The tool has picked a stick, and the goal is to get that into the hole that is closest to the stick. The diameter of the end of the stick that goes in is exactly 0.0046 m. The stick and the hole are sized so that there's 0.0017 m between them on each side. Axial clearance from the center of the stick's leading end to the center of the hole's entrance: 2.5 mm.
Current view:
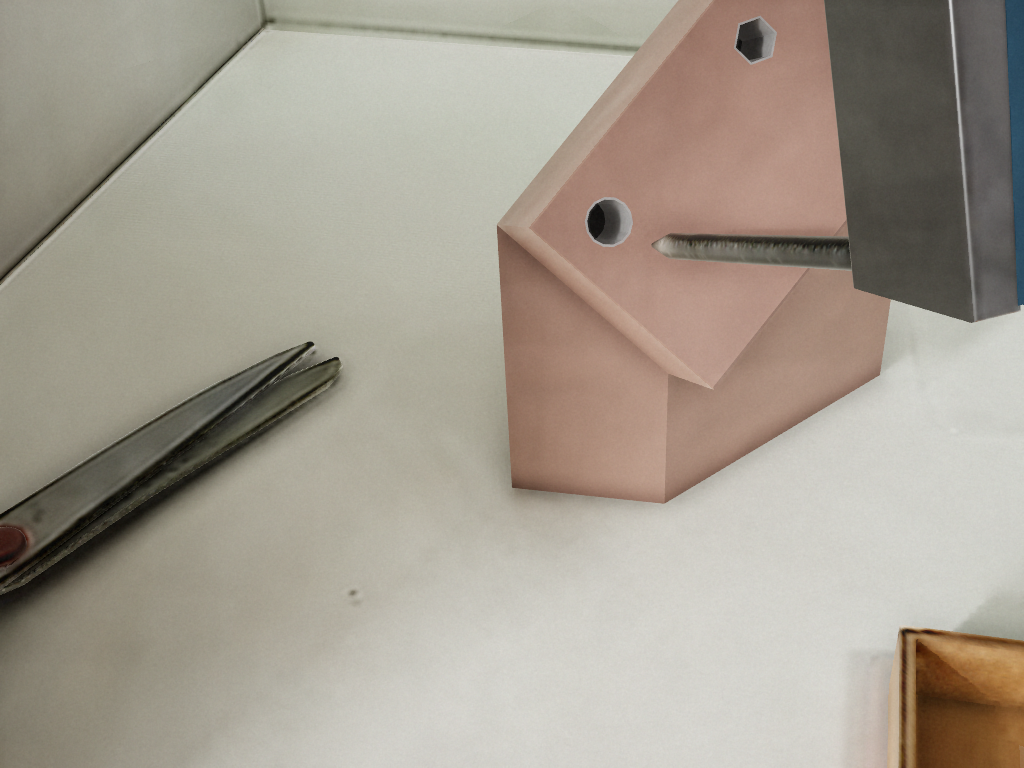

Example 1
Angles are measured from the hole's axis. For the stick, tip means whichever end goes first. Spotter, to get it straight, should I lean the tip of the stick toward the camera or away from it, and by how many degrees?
Away from the camera, 3°
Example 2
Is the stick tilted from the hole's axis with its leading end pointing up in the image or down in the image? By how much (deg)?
down, 1 degree
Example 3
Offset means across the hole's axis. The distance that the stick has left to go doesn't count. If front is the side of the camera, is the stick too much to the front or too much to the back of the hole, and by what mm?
Too much to the back, 8 mm.
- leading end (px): [653, 245]
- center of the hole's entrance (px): [609, 222]
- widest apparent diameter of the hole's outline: 45 px
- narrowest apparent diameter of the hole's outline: 42 px
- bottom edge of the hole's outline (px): [606, 244]
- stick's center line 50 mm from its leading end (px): [791, 251]
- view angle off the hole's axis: 18 degrees
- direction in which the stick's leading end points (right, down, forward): [-0.30, -0.11, 0.95]
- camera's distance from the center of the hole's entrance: 24.9 cm
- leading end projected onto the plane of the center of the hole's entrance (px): [649, 244]
